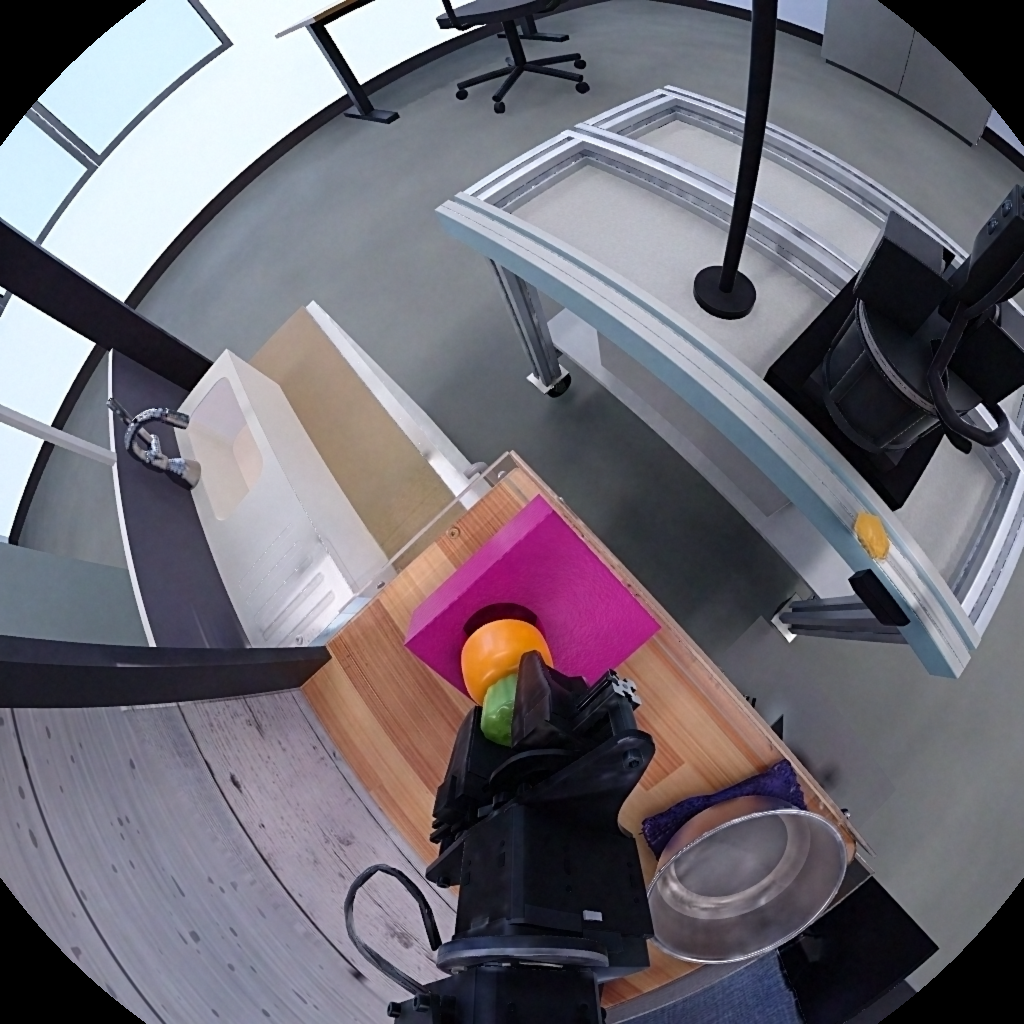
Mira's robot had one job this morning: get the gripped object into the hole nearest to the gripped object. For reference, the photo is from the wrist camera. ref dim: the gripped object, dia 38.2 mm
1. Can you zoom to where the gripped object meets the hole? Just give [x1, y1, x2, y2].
[400, 550, 570, 720]
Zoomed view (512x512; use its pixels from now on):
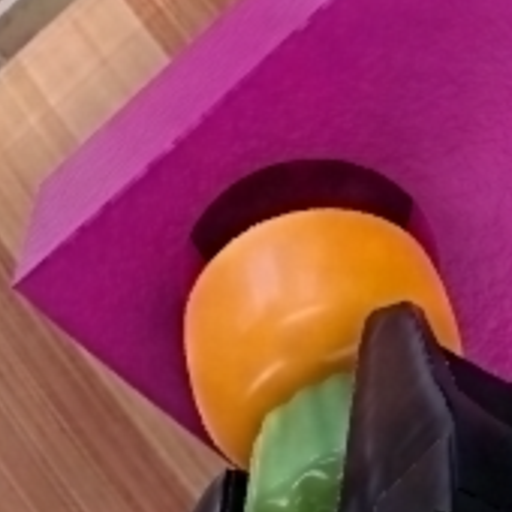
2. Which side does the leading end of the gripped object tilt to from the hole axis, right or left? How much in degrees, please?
5° left
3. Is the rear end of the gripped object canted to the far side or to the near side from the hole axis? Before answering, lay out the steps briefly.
Leading end at [309, 304]
20 mm back along its center line: [336, 402]
If it were straight, that would be at [321, 378]
The difference has a component of 28.1 px to the far side
At about 6.03 px/mm, that's 28.1 / 6.03 = 4.7 mm
Its rear end leans asin(4.7 / 20) = 14° that way, so its leading end points to the near side
Answer: Far side
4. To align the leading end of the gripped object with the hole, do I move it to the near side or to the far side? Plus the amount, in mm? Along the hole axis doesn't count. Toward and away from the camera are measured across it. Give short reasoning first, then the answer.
Leading end at [309, 304], hole at [309, 275]
Gap along the axis ≈ 7.3 mm
Pushed straight in, it lands at [306, 280]
Its miss has a component of 3.7 px to the far side
Scale that way ≈ 5.69 px/mm
Offset = 3.7 / 5.69 = 0.7 mm
Answer: 0.7 mm to the near side
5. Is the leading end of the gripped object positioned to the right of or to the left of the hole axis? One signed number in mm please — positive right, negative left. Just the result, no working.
-0.5
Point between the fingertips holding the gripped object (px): [359, 435]
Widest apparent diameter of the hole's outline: 260 px
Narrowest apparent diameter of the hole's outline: 222 px
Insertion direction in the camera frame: [-0.09, -0.21, 0.97]
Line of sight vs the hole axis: 29°
